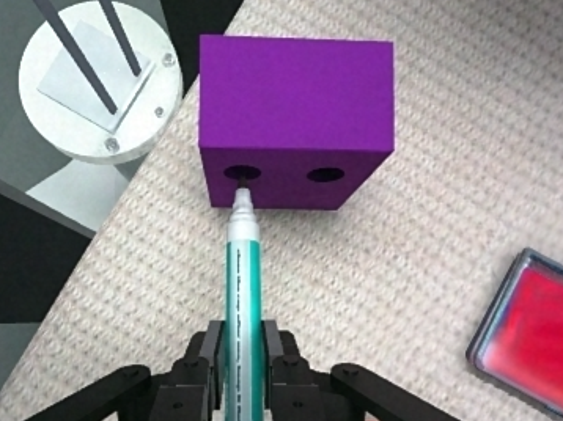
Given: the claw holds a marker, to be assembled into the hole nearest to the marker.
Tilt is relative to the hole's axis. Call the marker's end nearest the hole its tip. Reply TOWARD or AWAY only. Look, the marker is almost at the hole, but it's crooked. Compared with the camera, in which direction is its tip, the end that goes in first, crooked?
AWAY
